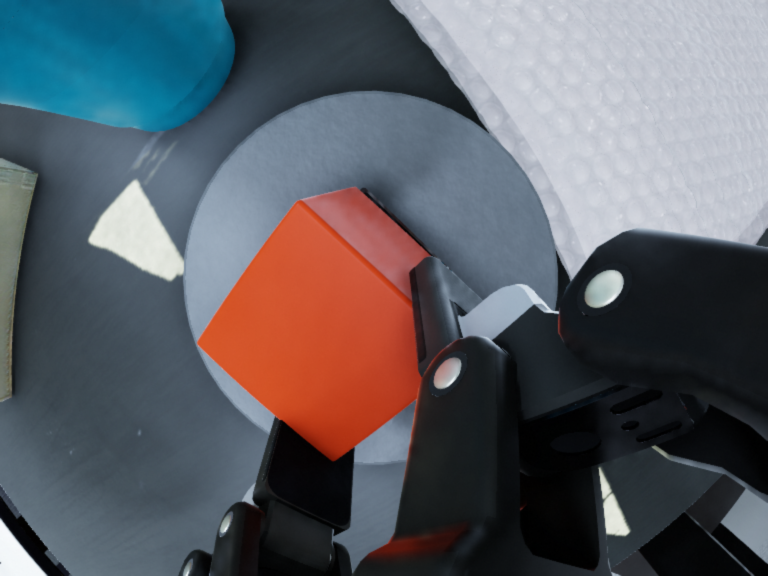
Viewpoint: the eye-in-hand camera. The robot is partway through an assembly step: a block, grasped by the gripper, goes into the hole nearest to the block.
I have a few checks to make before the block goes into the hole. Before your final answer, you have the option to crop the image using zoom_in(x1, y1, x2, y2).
zoom_in(210, 130, 520, 440)
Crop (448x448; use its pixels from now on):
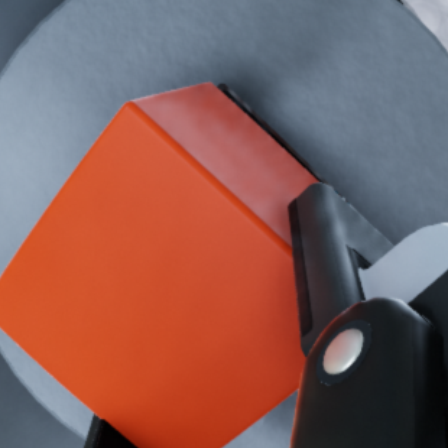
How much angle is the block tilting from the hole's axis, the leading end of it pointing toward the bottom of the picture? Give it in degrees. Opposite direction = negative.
-12
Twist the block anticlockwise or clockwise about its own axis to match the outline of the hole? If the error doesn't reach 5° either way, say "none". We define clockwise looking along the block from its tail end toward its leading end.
none
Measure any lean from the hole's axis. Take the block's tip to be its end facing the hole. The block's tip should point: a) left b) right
a
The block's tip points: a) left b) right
b
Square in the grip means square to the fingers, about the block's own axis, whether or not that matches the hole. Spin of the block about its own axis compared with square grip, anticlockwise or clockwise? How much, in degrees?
1° anticlockwise
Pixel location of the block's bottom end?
[220, 227]
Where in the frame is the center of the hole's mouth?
[225, 225]
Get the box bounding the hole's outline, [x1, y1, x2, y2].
[85, 81, 368, 363]
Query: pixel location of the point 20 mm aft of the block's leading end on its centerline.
[195, 261]
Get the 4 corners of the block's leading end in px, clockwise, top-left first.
[209, 79], [367, 227], [230, 354], [88, 227]
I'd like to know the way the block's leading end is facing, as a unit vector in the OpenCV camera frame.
[0.17, -0.31, 0.94]
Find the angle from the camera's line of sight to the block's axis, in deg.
22
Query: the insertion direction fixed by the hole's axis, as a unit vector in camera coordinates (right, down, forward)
[0.01, -0.10, 0.99]
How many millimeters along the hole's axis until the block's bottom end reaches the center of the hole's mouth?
Hard to tell when looking along the axis: roughly 0 to 13 mm. A look from the side would help.
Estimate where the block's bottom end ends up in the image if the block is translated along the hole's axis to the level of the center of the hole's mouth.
[221, 224]
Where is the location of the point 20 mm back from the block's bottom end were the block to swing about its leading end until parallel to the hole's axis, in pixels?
[212, 238]
